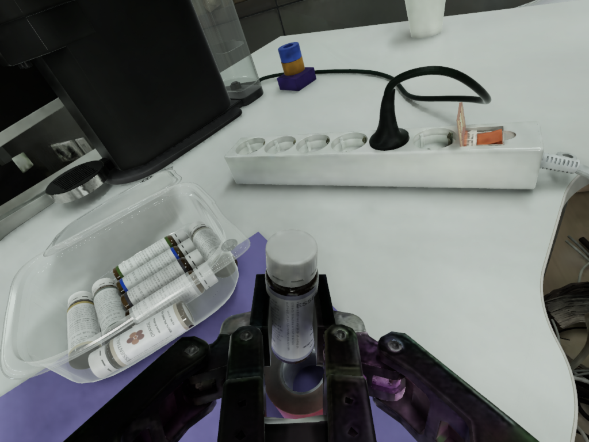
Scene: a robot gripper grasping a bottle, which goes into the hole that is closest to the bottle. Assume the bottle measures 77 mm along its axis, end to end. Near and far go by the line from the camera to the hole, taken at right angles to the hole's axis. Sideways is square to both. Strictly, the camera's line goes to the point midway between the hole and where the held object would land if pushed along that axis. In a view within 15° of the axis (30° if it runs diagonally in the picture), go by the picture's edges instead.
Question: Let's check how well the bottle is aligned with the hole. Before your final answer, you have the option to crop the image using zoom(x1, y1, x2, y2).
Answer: zoom(170, 212, 400, 442)
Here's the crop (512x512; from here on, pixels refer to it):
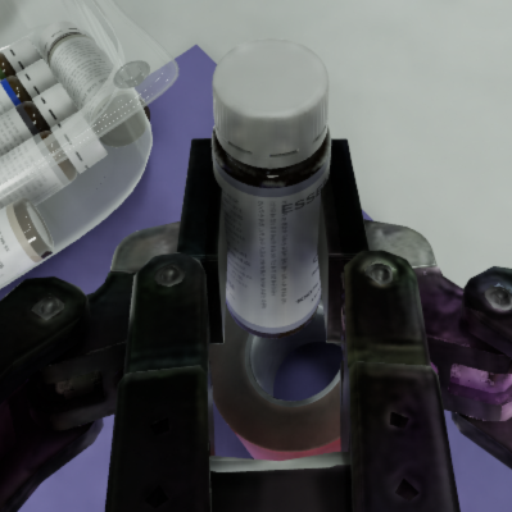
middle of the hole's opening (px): (297, 349)
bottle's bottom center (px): (273, 295)
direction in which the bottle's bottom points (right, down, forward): [0.00, 0.76, 0.65]
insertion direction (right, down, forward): [0.26, 0.73, 0.63]
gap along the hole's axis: 27.7 mm
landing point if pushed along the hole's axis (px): (300, 346)

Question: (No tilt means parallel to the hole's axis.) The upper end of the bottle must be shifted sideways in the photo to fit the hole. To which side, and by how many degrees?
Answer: Left, 13.4°
